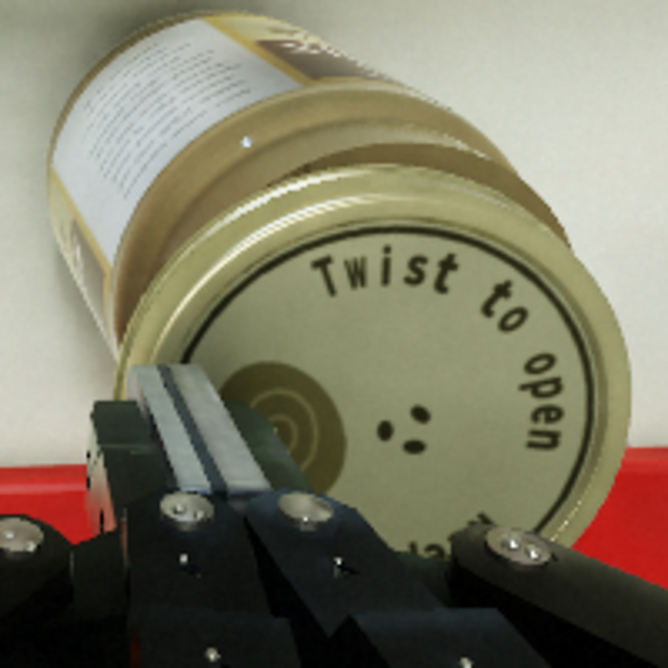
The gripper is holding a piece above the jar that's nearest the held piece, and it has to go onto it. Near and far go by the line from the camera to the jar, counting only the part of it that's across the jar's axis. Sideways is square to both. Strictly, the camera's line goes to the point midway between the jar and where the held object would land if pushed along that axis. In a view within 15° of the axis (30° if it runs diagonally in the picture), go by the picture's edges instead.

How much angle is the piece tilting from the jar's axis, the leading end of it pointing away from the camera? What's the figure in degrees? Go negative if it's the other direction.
7
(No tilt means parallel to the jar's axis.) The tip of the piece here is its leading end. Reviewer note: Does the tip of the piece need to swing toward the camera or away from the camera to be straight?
The tip needs to swing 7° toward the camera.
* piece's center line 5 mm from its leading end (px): (368, 414)
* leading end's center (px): (356, 398)
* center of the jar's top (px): (373, 343)
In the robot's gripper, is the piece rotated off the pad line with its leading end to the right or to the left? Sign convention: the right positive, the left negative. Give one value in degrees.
-1
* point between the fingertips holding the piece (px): (157, 431)
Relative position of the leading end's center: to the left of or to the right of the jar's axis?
left
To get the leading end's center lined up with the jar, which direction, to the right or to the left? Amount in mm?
right, 7 mm
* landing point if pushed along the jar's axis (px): (333, 371)
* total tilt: 7°
